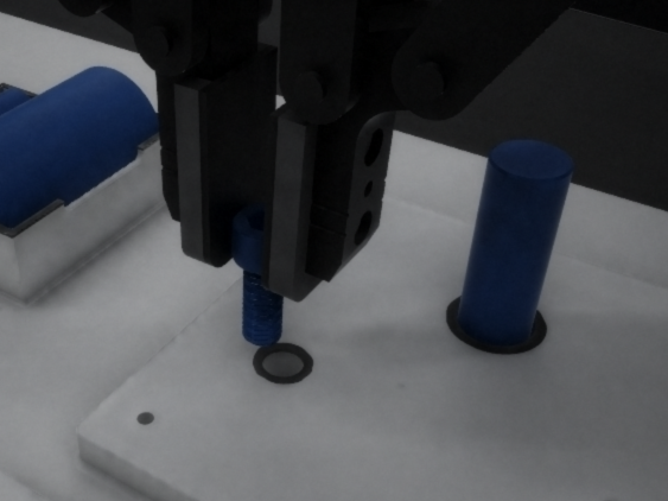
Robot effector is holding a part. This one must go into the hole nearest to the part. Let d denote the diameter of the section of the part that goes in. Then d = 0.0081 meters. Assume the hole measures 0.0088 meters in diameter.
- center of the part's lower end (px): [262, 334]
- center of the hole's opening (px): [282, 362]
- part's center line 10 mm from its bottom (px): [262, 296]
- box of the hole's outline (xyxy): [262, 348, 303, 376]
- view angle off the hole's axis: 47°
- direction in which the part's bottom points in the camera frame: [0.01, 0.76, 0.65]
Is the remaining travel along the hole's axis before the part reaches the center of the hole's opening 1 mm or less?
no
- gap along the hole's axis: 7.4 mm
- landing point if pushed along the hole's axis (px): [261, 361]
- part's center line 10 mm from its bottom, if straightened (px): [262, 296]
